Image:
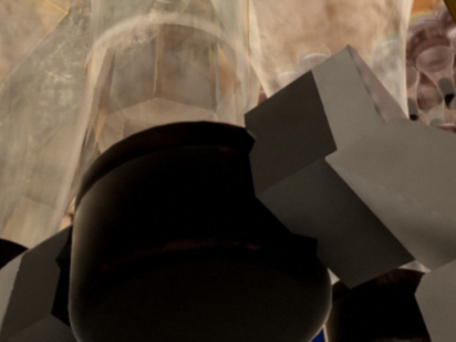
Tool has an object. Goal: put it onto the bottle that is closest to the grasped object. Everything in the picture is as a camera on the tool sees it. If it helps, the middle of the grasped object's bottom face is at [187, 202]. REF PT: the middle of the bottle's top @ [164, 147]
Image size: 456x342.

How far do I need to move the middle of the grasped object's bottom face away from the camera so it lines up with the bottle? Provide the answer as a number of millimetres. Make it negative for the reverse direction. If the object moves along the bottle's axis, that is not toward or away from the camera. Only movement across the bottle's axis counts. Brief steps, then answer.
Leading end at [187, 202], bottle at [164, 147]
Gap along the axis ≈ 12.0 mm
Pushed straight on, it lands at [188, 134]
Its miss has a component of 14.3 px toward the camera
Scale that way ≈ 4.39 px/mm
Offset = 14.3 / 4.39 = 3.3 mm
So: 3.3

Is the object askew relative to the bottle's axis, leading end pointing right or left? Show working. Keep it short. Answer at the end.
Leading end at [187, 202]
10 mm back along its center line: [195, 267]
If it were straight, that would be at [187, 271]
The difference has a component of 7.8 px right
At about 8.29 px/mm, that's 7.8 / 8.29 = 0.9 mm
Its rear end leans asin(0.9 / 10) = 5° that way, so its leading end points left
So: Left

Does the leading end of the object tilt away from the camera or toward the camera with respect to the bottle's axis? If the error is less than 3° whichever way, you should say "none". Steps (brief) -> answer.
Leading end at [187, 202]
10 mm back along its center line: [195, 267]
If it were straight, that would be at [187, 271]
The difference has a component of 3.7 px toward the camera
At about 4.25 px/mm, that's 3.7 / 4.25 = 0.9 mm
Its rear end leans asin(0.9 / 10) = 5° that way, so its leading end points away from the camera
So: Away
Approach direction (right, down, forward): [0.04, -0.68, 0.73]
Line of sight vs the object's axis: 50°
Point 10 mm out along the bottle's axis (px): [161, 202]
